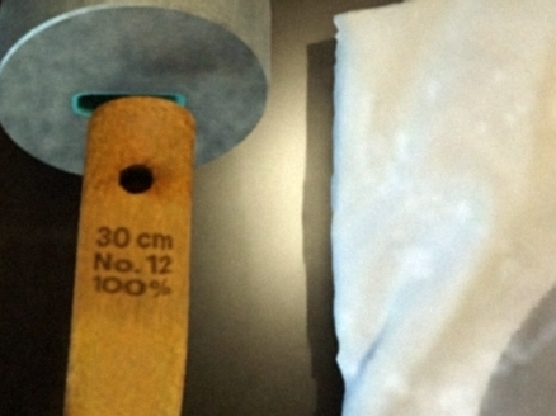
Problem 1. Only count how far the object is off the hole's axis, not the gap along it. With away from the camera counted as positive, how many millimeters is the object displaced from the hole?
-11 mm
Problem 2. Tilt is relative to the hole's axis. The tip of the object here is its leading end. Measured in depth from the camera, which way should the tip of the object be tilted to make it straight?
Toward the camera
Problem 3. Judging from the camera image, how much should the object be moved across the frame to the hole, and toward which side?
3 mm toward the left
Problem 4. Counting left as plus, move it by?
3 mm
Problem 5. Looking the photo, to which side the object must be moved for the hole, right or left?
Left
